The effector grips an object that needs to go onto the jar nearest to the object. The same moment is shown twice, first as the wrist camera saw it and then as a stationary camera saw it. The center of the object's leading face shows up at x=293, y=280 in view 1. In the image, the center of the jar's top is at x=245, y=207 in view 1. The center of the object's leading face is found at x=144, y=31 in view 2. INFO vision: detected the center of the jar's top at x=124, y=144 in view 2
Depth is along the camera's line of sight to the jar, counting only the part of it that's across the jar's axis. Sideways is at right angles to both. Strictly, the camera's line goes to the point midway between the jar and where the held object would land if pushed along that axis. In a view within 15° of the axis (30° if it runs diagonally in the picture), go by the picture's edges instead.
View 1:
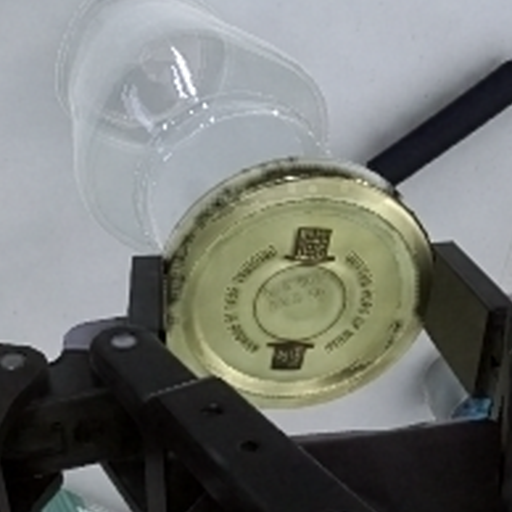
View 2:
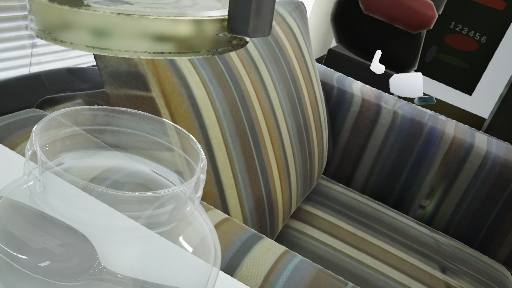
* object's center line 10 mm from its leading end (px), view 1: x=301, y=304
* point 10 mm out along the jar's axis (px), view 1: x=256, y=223
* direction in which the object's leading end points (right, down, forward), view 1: [-0.02, -0.37, 0.93]
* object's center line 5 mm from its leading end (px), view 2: x=144, y=14
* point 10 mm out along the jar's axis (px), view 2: x=129, y=118
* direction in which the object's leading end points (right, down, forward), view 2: [-0.10, 0.91, 0.40]
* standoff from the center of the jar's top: 40.6 mm
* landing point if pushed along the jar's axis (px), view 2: x=122, y=143
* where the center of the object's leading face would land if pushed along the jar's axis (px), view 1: x=242, y=207
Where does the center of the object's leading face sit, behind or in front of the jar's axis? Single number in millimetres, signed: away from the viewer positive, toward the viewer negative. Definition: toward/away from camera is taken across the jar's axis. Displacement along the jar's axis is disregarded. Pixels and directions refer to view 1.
-0.6
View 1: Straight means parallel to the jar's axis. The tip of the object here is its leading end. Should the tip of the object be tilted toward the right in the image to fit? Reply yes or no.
no
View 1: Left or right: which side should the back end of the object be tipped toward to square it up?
Right
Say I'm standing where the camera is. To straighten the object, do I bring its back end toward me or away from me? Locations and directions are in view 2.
Toward
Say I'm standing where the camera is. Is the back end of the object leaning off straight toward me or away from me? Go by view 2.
Away
